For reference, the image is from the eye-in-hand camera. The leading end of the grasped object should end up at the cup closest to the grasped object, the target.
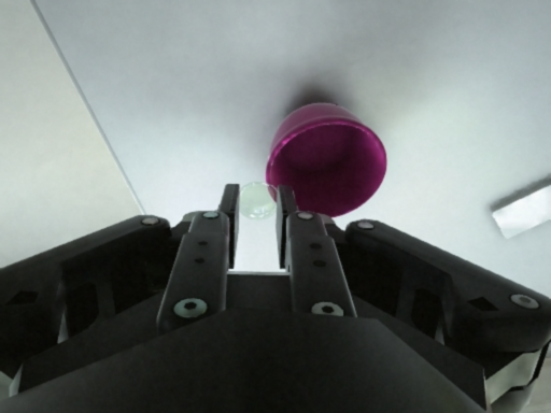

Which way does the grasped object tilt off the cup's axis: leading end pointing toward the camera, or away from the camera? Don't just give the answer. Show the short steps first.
Leading end at (258, 197)
10 mm back along its center line: (257, 211)
If it were straight, that would be at (259, 212)
The difference has a component of 1.9 px toward the camera
At about 1.8 px/mm, that's 1.9 / 1.8 = 1.1 mm
Its back end leans asin(1.1 / 10) = 6° that way, so its leading end points away from the camera
Answer: Away
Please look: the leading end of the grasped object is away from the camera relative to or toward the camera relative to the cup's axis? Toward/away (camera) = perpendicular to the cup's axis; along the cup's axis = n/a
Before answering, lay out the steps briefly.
Leading end at (258, 197), cup at (326, 175)
Gap along the axis ≈ 15.5 mm
Pushed straight in, it lands at (256, 176)
Its miss has a component of 13.0 px toward the camera
Scale that way ≈ 1.69 px/mm
Offset = 13.0 / 1.69 = 7.7 mm
Answer: Toward
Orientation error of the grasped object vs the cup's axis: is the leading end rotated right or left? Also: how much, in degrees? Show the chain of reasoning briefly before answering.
Leading end at (258, 197)
10 mm back along its center line: (257, 211)
If it were straight, that would be at (259, 212)
The difference has a component of 1.0 px left
At about 2.38 px/mm, that's 1.0 / 2.38 = 0.4 mm
Its back end leans asin(0.4 / 10) = 2° that way, so its leading end points right
Answer: 2 degrees right
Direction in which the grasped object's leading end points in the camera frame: [-0.03, -0.58, 0.81]
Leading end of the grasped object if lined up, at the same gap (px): (333, 195)
